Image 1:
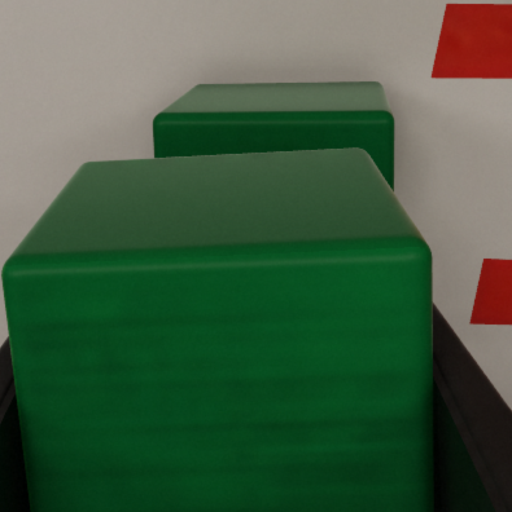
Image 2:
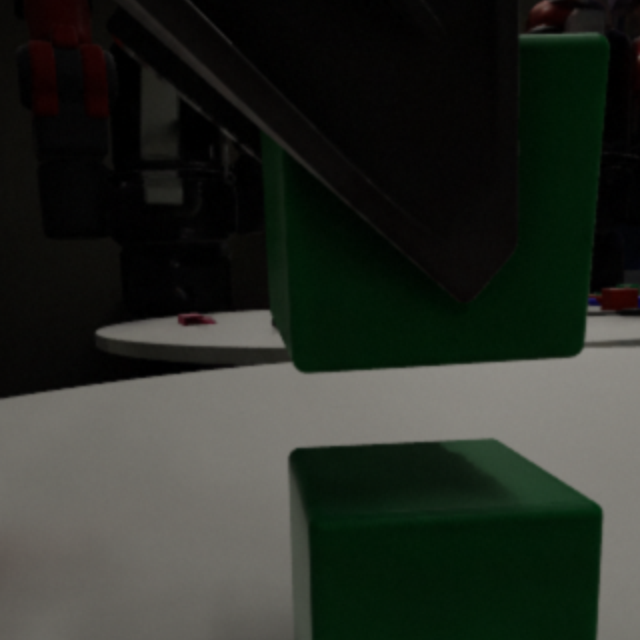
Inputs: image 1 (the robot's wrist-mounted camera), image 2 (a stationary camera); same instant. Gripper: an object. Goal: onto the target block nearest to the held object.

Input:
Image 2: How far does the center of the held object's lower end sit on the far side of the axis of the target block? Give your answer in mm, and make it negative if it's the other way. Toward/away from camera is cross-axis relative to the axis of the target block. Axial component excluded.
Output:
4.2
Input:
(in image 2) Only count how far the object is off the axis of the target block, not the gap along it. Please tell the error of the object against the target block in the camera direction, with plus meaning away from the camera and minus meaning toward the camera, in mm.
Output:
+4.2 mm
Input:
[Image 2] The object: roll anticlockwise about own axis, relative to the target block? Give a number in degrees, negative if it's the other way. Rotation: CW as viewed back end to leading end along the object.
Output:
1
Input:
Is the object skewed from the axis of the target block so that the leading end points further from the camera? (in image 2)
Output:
yes
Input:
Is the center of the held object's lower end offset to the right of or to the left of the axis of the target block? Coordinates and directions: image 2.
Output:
left
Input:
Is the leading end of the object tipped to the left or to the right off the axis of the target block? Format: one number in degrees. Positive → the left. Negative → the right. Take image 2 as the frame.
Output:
1
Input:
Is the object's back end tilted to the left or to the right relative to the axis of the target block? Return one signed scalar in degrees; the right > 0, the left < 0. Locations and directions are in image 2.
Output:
1
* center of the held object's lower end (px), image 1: [230, 287]
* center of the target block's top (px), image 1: [271, 231]
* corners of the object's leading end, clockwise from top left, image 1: [79, 160], [367, 145], [372, 406], [104, 416]
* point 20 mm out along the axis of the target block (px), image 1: [260, 265]
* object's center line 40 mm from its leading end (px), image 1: [226, 404]
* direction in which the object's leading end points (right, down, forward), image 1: [0.04, -0.21, 0.98]
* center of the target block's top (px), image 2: [421, 469]
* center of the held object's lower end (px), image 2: [404, 336]
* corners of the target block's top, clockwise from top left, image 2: [288, 446], [497, 435], [605, 500], [310, 517]
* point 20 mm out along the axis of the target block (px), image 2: [420, 368]
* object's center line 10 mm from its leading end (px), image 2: [405, 285]
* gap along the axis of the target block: 26.0 mm
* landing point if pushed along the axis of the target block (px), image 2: [405, 463]
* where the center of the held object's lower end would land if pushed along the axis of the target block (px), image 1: [248, 240]
